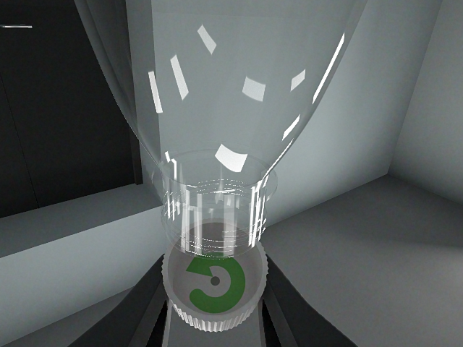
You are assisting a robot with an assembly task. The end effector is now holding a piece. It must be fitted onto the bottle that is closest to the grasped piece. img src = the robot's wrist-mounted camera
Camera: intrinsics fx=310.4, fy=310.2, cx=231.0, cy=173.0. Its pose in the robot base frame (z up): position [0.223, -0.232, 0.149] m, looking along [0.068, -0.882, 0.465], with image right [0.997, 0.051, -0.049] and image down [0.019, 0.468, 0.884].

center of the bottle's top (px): (214,227)
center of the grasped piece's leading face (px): (215,264)
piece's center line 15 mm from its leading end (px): (215,280)
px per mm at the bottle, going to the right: 3.5
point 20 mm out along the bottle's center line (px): (212,277)
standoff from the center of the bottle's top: 11.4 mm
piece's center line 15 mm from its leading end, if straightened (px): (214,299)
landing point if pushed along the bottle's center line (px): (216,234)

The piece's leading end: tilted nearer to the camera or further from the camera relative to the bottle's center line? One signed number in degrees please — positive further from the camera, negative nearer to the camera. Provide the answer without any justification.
-25

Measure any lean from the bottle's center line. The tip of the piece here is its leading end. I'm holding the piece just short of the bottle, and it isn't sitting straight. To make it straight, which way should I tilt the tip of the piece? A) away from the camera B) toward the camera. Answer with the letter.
A

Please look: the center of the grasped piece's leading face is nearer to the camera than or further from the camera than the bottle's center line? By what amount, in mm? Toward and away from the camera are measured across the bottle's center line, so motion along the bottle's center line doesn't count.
nearer, 3.2 mm

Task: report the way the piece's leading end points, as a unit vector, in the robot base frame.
[-0.02, 0.43, -0.90]

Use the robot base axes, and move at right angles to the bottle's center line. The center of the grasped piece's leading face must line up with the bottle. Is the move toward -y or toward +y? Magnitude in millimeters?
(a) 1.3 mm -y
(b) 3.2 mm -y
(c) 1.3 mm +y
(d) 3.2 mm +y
b
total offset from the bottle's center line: 3.2 mm
